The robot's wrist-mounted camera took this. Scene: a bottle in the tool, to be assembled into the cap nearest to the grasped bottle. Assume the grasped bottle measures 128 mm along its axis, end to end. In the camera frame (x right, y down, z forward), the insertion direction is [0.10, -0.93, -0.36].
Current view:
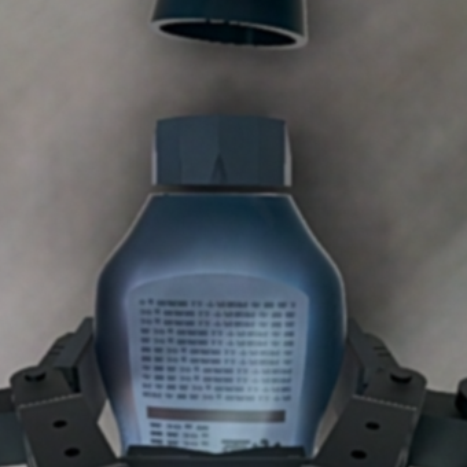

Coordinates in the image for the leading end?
[221, 123]
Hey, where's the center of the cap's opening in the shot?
[227, 34]
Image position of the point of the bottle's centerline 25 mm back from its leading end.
[220, 220]
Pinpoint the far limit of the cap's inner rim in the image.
[226, 43]
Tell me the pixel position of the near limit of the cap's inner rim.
[228, 22]
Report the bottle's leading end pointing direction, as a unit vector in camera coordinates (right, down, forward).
[0.00, -0.97, -0.23]
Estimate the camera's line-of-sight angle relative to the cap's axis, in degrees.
81
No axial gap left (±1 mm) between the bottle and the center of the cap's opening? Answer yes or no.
no
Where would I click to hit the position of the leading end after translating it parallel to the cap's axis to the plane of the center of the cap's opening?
[230, 34]
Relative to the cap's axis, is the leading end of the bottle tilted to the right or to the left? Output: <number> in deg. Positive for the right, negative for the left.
-5
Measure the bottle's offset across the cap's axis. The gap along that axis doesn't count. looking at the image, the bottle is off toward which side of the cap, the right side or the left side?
the right side
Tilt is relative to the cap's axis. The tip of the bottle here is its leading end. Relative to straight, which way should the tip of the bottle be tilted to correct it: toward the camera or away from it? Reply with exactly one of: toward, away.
toward
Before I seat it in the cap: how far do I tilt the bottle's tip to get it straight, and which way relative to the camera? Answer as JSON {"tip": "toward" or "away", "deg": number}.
{"tip": "toward", "deg": 8}
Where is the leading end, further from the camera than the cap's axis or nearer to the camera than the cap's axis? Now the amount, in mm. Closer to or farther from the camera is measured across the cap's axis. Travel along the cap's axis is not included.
Unclear from this view: somewhere between 2.0 mm nearer and 8.0 mm further. A closer look or another angle would help.
